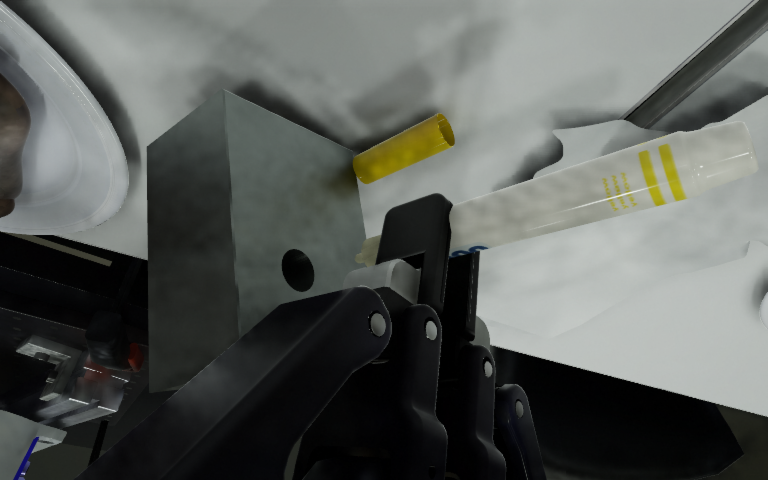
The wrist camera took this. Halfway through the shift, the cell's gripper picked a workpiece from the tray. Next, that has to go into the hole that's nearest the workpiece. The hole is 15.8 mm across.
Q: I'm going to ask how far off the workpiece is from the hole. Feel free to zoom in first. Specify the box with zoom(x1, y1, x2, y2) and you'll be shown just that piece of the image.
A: zoom(240, 160, 510, 430)
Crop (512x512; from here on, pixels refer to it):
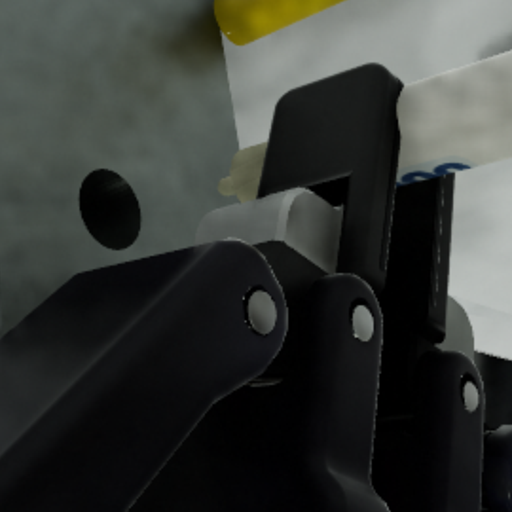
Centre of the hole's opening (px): x=111, y=209
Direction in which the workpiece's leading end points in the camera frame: [-0.77, 0.24, 0.59]
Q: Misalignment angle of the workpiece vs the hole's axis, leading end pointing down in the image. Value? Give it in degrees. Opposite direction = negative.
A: -3.0
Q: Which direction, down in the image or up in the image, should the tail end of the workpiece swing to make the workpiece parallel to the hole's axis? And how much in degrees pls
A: 3.0° up
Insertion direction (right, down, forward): [-0.80, 0.30, 0.52]
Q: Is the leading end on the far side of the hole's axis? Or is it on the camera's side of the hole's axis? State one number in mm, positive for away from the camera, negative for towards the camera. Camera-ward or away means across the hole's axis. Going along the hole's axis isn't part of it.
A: 8.9
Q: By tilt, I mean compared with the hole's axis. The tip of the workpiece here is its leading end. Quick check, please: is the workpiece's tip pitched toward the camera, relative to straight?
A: No
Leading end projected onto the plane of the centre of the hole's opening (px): x=146, y=215
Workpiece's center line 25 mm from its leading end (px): x=328, y=157
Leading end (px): x=219, y=188
